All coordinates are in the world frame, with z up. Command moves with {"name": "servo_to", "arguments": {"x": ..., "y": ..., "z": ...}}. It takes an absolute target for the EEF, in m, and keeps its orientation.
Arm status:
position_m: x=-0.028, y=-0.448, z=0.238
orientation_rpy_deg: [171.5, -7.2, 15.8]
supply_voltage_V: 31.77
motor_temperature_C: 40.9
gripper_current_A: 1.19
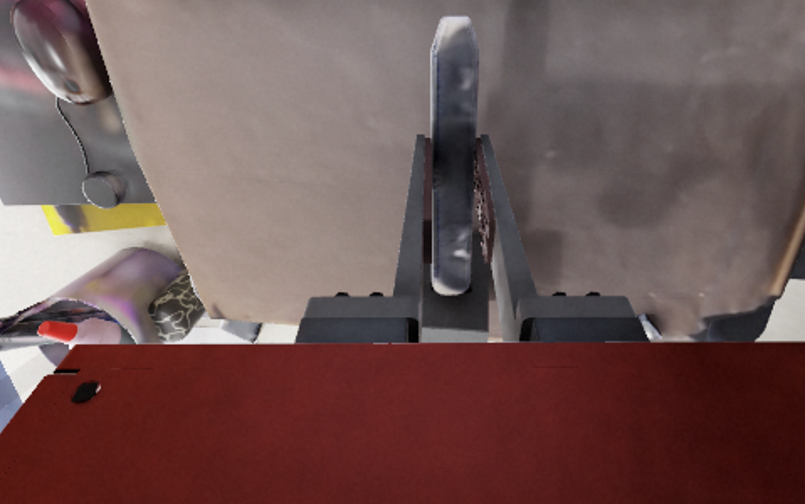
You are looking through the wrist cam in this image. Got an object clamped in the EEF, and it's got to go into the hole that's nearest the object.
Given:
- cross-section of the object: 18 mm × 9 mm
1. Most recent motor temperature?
40.9 C
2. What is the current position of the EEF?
x=-0.028, y=-0.448, z=0.238
